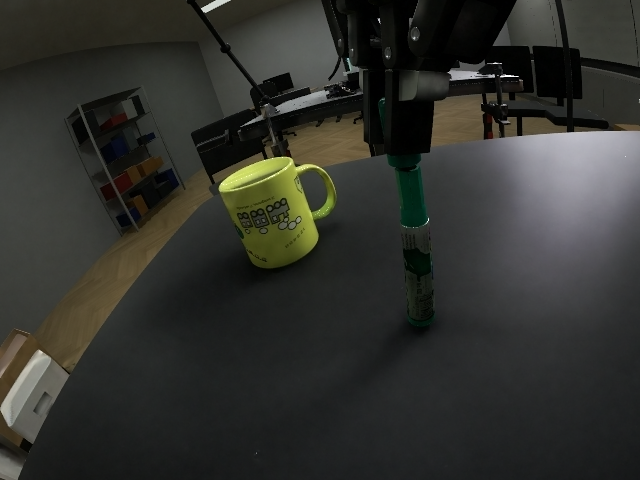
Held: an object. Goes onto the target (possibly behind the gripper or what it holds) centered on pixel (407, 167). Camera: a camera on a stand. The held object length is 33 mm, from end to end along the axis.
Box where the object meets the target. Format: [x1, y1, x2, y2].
[360, 110, 460, 210]
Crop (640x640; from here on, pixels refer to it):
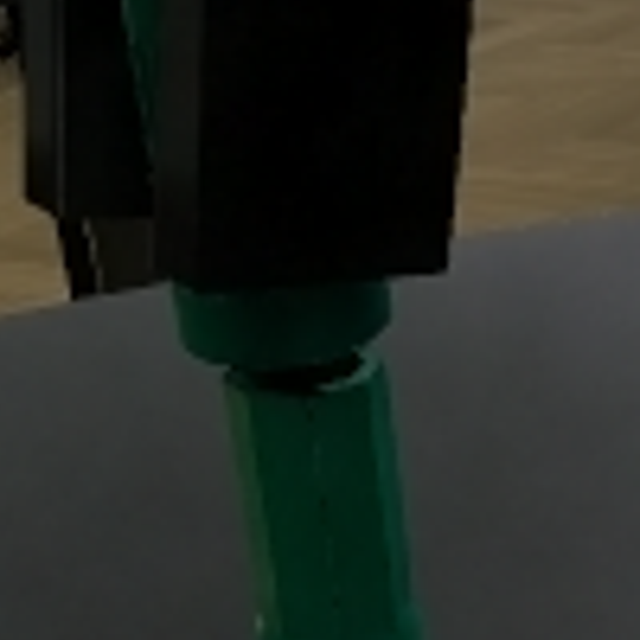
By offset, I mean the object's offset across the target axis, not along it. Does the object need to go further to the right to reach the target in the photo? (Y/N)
Y
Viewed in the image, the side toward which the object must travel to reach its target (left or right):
Right
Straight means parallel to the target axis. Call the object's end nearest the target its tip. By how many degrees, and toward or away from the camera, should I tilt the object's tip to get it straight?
5 degrees, toward the camera.
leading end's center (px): [283, 322]
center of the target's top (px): [303, 366]
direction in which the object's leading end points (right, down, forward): [0.29, 0.75, 0.59]
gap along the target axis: 3.4 mm
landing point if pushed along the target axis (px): [289, 362]
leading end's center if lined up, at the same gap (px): [297, 326]
